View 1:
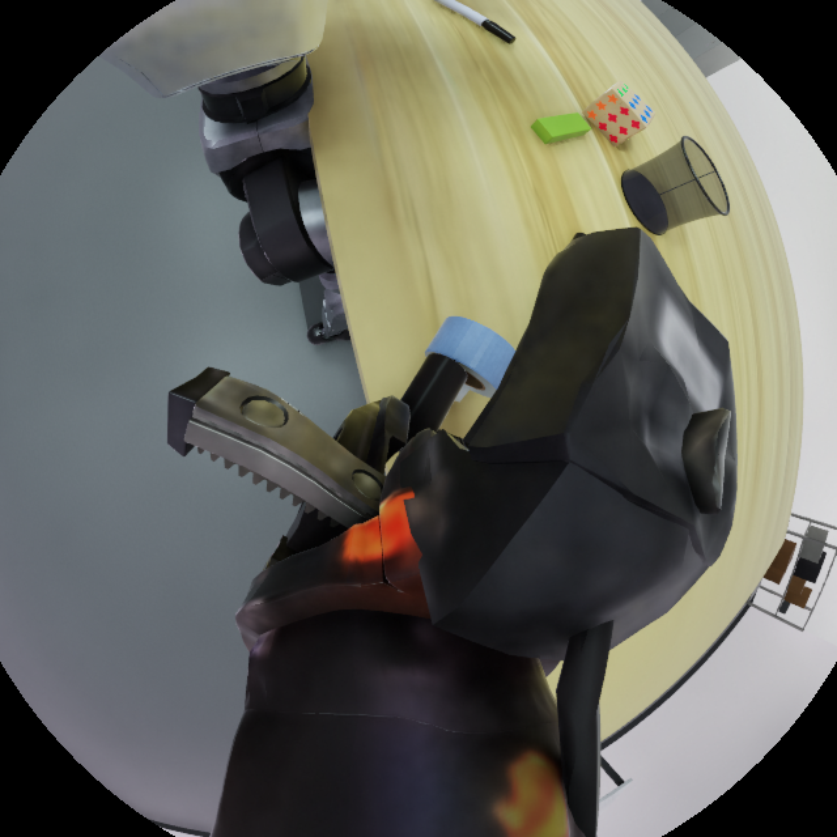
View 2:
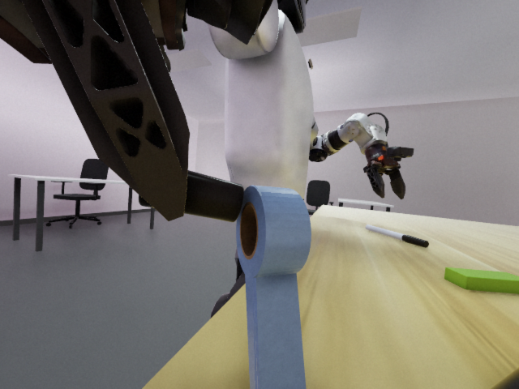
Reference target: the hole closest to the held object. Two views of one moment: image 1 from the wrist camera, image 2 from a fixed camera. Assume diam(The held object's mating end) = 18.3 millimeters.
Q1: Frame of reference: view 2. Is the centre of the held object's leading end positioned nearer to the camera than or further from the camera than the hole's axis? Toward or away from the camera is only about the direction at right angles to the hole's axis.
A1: Further

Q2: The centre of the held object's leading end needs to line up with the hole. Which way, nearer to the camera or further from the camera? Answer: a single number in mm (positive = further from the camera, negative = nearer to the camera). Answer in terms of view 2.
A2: -8.5
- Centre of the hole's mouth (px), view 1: [461, 375]
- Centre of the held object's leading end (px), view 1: [447, 366]
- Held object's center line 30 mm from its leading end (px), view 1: [410, 430]
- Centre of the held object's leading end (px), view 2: [237, 203]
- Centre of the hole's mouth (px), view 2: [247, 229]
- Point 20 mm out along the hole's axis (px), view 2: [198, 230]
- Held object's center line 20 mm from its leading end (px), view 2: [193, 193]
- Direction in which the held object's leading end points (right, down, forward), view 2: [0.91, 0.23, 0.35]
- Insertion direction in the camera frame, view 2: [0.93, 0.06, 0.37]
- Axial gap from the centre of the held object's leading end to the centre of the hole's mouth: 2.5 mm
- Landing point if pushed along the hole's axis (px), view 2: [242, 203]
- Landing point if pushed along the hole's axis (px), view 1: [450, 361]

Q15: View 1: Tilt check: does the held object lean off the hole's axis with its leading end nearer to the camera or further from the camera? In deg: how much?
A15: Further, 10°

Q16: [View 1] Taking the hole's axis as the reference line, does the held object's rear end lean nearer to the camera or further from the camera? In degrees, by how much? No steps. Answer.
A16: Nearer, 10°
